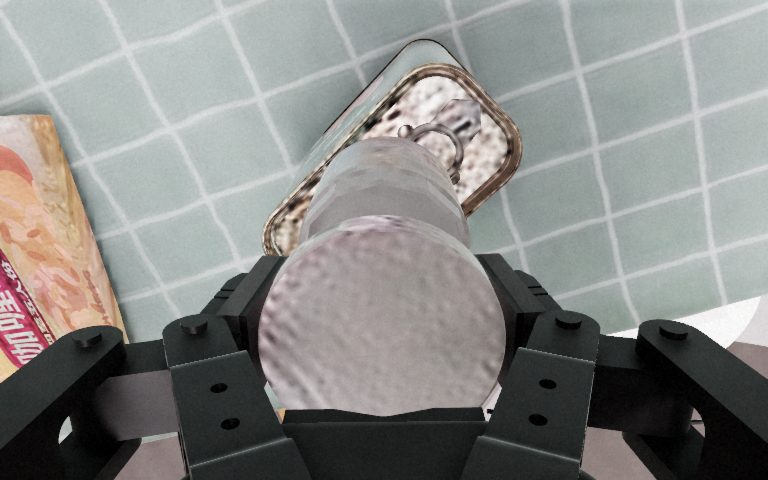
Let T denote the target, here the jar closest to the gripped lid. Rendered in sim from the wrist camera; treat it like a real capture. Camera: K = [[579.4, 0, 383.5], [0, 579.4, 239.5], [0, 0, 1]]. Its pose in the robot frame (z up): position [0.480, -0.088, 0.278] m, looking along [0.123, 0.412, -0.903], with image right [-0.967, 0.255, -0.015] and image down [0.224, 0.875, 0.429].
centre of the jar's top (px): x=383, y=262
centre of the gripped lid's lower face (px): x=381, y=324
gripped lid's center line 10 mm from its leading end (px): x=382, y=346
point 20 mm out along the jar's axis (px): x=382, y=300
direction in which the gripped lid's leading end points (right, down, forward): [-0.01, -0.34, 0.94]
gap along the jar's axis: 27.5 mm
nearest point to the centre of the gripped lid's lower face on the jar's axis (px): x=382, y=316
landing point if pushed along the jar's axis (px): x=383, y=269
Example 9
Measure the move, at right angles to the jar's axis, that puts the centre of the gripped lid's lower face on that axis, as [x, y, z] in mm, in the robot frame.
[-0.6, -2.0, 0.0]
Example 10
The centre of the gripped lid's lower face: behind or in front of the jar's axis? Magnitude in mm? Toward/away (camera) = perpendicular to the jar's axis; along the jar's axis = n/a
behind, 2.1 mm
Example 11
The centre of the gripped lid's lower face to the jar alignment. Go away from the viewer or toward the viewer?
toward
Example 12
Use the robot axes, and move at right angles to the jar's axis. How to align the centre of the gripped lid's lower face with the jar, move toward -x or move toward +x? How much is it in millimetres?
-x, 0.6 mm
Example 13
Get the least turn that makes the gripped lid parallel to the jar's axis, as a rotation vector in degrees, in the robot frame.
[-5, 3, 0]
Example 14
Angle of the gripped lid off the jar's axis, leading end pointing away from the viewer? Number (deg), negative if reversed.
6
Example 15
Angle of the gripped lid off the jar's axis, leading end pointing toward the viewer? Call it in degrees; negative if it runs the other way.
-6
